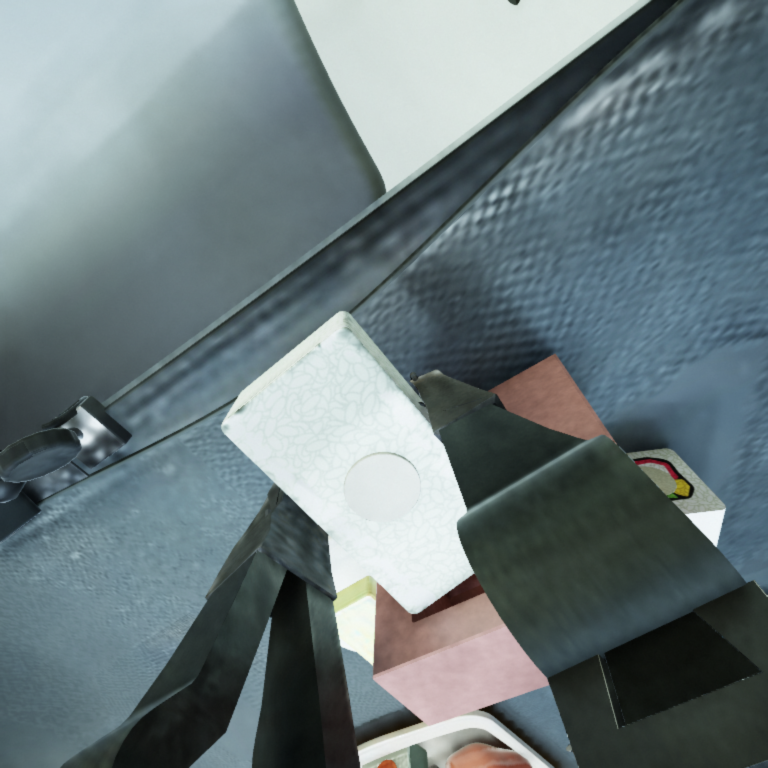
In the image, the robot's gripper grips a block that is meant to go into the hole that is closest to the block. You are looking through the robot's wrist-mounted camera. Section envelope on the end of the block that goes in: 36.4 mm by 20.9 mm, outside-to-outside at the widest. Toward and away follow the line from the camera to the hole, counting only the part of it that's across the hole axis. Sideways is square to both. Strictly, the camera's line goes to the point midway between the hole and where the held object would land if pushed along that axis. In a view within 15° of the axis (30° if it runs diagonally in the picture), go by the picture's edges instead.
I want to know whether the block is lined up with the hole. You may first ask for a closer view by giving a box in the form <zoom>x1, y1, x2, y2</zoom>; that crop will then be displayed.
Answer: <zoom>220, 330, 590, 700</zoom>
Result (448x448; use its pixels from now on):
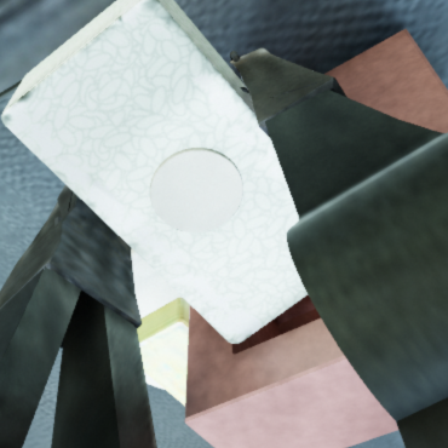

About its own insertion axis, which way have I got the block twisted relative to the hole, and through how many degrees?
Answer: Counterclockwise, through 11 degrees.

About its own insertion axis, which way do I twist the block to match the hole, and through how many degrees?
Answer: Clockwise, through 11 degrees.

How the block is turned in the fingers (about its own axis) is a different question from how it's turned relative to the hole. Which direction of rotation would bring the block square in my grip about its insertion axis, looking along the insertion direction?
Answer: Clockwise

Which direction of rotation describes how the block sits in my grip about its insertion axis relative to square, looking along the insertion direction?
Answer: Counterclockwise

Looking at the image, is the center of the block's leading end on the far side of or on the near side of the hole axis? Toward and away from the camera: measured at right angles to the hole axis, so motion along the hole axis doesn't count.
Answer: Far side

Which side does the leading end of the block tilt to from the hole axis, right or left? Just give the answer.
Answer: Right

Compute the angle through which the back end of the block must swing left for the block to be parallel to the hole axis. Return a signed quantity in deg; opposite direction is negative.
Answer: -2

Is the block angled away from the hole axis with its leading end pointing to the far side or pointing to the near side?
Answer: Near side

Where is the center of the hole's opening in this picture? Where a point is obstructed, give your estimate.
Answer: [301, 279]

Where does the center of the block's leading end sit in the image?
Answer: [290, 269]

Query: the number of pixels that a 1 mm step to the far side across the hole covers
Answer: 3.3

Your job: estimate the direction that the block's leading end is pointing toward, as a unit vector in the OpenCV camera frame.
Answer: [0.63, 0.72, 0.29]

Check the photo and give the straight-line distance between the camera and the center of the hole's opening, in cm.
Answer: 14.3 cm

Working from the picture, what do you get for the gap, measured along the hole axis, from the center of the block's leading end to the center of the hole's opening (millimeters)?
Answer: 2.4 mm

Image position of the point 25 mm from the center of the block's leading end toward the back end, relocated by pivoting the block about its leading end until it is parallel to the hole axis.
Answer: [228, 199]

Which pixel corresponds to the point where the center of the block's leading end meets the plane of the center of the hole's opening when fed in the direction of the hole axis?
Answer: [295, 275]

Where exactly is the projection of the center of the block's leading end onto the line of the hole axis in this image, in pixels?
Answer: [295, 273]
